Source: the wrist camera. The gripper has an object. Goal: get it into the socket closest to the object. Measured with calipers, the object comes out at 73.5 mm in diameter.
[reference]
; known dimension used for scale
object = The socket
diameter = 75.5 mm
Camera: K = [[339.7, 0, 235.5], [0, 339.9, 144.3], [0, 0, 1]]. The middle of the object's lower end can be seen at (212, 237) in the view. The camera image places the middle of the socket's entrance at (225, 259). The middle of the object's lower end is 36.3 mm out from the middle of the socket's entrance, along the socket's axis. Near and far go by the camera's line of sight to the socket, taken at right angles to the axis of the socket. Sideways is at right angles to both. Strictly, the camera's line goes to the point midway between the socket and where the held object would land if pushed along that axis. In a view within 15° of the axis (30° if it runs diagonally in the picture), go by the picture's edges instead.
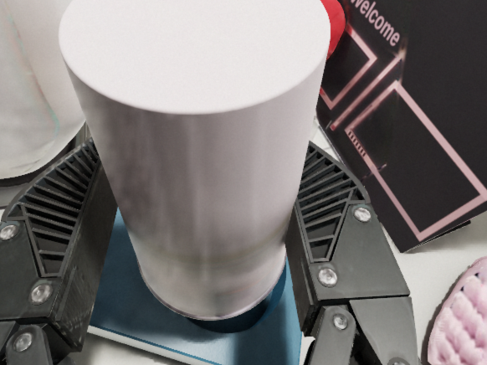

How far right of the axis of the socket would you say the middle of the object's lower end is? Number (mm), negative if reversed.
-11.8
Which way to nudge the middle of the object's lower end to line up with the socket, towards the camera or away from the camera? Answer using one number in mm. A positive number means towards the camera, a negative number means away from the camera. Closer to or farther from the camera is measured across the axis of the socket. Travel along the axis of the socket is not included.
-8.0
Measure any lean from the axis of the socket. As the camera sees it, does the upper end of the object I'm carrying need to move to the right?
Yes
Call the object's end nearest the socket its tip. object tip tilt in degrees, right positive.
11
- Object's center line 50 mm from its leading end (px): (208, 185)
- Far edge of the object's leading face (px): (246, 179)
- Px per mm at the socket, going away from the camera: 1.7
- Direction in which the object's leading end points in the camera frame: [-0.02, 0.60, 0.80]
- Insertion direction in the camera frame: [-0.23, 0.57, 0.78]
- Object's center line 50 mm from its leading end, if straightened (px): (236, 188)
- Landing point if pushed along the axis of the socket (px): (201, 260)
